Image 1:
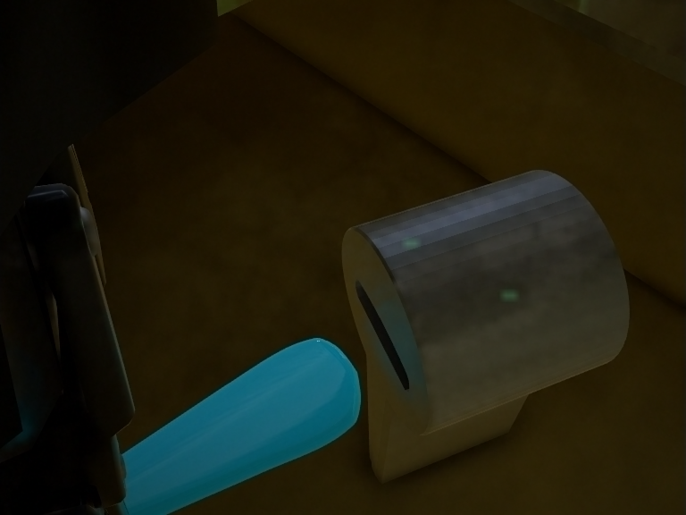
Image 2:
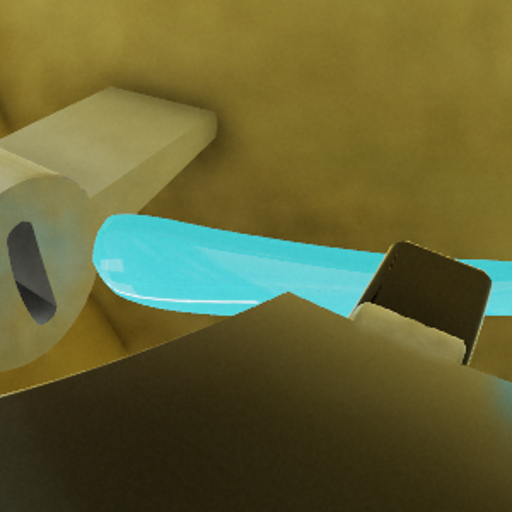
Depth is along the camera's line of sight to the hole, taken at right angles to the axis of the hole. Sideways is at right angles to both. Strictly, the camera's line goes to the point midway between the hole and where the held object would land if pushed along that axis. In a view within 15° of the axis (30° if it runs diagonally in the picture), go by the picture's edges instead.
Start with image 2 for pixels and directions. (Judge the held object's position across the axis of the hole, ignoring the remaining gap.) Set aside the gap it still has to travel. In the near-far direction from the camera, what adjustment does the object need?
Move it nearer the camera.
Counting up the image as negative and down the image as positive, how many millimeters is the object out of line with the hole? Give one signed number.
-11.5 mm
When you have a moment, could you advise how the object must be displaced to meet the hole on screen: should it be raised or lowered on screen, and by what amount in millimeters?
Lowered, 11.5 mm
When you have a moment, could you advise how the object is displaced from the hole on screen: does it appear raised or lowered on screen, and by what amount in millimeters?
Raised, 11.5 mm
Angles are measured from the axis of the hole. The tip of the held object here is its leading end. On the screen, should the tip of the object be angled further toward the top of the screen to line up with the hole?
Yes
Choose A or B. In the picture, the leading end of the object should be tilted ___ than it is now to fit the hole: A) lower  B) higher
B
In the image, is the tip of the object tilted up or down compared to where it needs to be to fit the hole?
down
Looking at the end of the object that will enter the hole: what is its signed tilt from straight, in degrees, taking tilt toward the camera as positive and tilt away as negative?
10°
